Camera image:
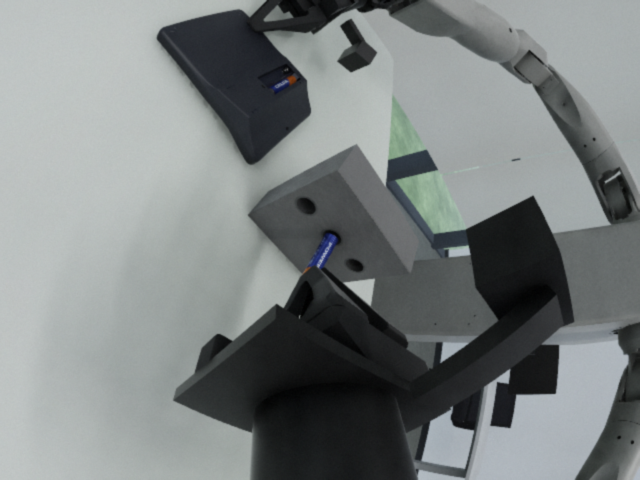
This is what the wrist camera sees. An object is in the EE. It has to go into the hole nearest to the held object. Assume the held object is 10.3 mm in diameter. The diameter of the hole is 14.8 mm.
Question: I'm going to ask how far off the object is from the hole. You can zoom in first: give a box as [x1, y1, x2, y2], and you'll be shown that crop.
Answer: [280, 180, 380, 280]
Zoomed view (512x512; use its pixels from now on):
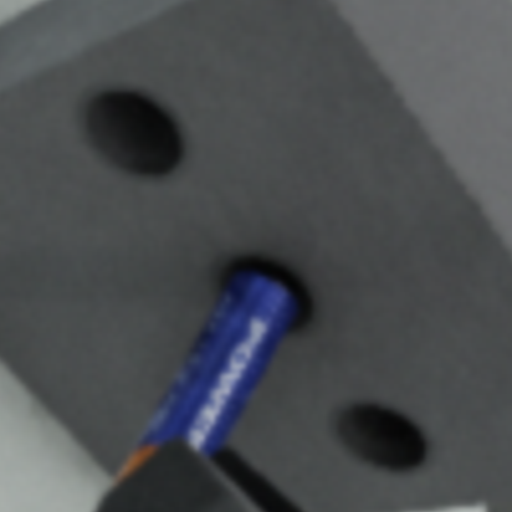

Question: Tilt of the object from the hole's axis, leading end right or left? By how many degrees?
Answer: 0 degrees

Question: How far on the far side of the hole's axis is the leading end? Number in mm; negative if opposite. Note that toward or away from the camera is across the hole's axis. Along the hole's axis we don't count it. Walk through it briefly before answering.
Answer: Leading end at [268, 287], hole at [265, 295]
Gap along the axis ≈ 3.1 mm
Pushed straight in, it lands at [276, 273]
Its miss has a component of 24.5 px toward the camera
Scale that way ≈ 4.43 px/mm
Offset = 24.5 / 4.43 = 5.5 mm
=> -5.5

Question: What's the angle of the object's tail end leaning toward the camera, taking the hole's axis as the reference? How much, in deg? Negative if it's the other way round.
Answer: -19

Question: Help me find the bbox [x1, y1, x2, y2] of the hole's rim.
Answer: [218, 257, 313, 331]

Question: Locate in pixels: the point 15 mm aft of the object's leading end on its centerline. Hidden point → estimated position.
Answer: [217, 378]

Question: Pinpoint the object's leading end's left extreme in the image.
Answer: [236, 270]

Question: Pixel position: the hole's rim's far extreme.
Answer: [250, 322]

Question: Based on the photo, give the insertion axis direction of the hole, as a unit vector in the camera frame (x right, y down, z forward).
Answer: [0.40, -0.69, 0.60]

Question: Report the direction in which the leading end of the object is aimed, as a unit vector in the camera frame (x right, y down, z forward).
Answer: [0.47, -0.83, 0.31]

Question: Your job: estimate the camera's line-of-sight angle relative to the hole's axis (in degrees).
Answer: 51 degrees

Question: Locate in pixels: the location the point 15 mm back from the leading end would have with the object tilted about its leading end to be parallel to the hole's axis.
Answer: [225, 364]

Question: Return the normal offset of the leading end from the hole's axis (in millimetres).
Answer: 5.5 mm
